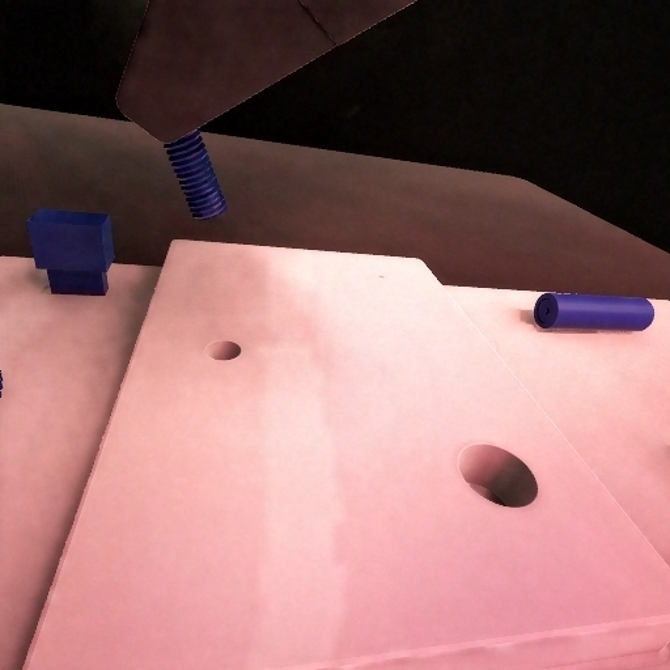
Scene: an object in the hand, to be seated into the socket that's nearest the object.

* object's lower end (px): (210, 212)
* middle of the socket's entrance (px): (223, 349)
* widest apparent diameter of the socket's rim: 35 px
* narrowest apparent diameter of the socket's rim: 20 px
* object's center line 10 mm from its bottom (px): (192, 170)
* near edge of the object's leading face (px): (210, 219)
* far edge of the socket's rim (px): (223, 340)
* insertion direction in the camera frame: [-0.15, 0.83, 0.53]
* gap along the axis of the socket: 0.0351 m
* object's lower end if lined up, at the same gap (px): (226, 222)
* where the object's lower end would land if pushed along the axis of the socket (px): (210, 338)

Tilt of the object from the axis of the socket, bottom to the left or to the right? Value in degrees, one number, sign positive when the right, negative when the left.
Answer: 22

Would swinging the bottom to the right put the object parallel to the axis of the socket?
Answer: no

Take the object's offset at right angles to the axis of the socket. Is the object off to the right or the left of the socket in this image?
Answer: The left

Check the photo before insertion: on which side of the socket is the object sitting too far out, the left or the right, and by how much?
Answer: The left, 3.5 mm

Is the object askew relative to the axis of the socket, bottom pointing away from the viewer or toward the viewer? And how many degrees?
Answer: 3° away

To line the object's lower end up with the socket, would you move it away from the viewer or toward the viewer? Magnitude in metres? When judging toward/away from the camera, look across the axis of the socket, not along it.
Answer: 0.0054 m toward

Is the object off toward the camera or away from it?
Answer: away
